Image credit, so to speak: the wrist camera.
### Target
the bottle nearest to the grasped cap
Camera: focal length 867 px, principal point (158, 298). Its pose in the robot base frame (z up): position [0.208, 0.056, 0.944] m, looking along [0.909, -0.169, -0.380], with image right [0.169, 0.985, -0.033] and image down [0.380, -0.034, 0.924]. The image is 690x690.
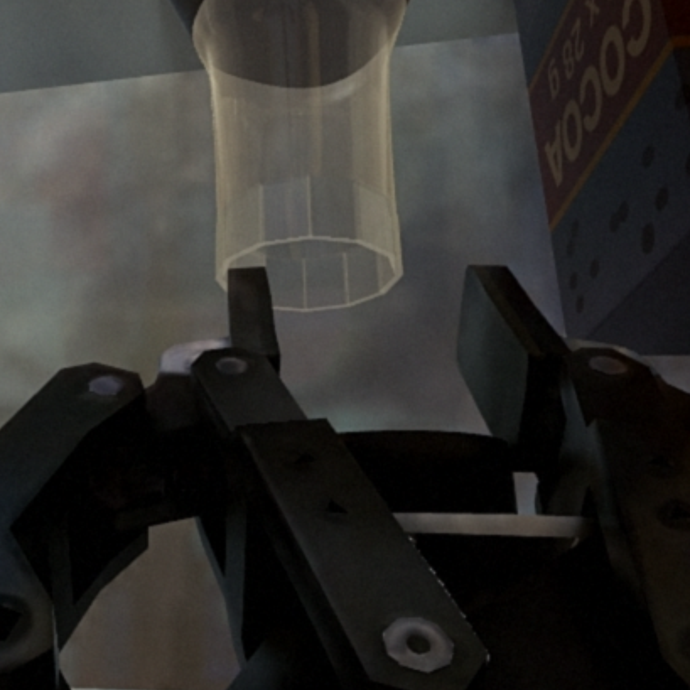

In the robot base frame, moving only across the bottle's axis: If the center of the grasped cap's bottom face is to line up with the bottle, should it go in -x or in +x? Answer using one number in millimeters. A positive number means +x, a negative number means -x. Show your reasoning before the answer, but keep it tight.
Move right ≈ -11.8 mm, along [-0.04, 1.00, 0.00]
Move away from the camera ≈ 3.1 mm, along [1.00, 0.04, 0.00]
x: -11.8 × -0.04 + 3.1 × 1.0 = 3.6 mm
So: 3.6

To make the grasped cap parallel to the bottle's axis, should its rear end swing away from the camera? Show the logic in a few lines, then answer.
Leading end at (382, 448)
10 mm back along its center line: (386, 507)
If it were straight, that would be at (386, 507)
The difference has a component of 0.9 px away from the camera
At about 0.98 px/mm, that's 0.9 / 0.98 = 0.9 mm
Its rear end leans asin(0.9 / 10) = 5° that way, so its leading end points towards the camera
So: no

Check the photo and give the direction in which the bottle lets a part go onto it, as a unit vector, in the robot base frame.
[0.00, 0.00, -1.00]

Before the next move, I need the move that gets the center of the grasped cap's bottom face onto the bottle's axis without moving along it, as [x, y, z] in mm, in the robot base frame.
[3.5, -11.7, 0.0]

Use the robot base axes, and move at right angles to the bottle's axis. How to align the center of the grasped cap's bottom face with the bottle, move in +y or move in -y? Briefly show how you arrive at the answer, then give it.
Move right ≈ -11.8 mm, along [-0.04, 1.00, 0.00]
Move away from the camera ≈ 3.1 mm, along [1.00, 0.04, 0.00]
y: -11.8 × 1.0 + 3.1 × 0.04 = -11.7 mm
So: -y

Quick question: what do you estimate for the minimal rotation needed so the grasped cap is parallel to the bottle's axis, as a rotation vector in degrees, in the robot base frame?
[0, -5, 0]

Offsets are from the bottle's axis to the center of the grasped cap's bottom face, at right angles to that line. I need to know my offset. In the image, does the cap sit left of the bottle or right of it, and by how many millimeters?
Right of it, 11.8 mm

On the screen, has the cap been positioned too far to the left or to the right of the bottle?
It has been positioned too far to the right.
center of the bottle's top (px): (307, 277)
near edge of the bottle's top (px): (302, 236)
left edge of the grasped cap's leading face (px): (262, 449)
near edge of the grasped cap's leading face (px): (386, 429)
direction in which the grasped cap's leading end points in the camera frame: [0.01, -0.96, 0.30]
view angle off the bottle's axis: 66 deg

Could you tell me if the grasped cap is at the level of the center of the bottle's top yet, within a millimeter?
no
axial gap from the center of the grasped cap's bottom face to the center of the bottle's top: 34.0 mm
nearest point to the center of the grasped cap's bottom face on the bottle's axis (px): (313, 452)
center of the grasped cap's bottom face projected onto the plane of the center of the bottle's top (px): (370, 267)
